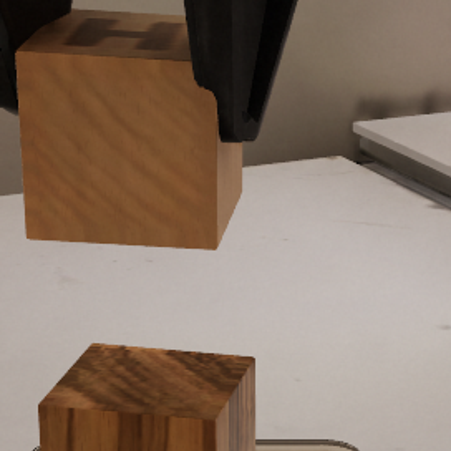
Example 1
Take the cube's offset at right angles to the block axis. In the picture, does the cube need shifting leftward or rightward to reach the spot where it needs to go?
It needs shifting rightward.
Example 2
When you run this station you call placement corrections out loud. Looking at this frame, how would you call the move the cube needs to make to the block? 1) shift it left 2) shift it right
2
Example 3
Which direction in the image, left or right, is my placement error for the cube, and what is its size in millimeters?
Left, 1.1 mm
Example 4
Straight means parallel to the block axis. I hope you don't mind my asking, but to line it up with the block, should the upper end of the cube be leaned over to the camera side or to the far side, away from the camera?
Far side
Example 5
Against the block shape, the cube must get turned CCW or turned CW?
CW
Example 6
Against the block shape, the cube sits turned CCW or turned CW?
CCW
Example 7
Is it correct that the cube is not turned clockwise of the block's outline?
Yes
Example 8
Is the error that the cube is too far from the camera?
Yes
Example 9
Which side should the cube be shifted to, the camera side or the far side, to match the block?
The camera side, 1.1 mm.
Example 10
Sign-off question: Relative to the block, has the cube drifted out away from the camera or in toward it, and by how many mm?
Out away from the camera, 1.1 mm
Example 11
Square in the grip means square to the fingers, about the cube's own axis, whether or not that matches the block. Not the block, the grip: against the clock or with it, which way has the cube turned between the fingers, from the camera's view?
against
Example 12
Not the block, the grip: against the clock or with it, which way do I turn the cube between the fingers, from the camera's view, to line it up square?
with
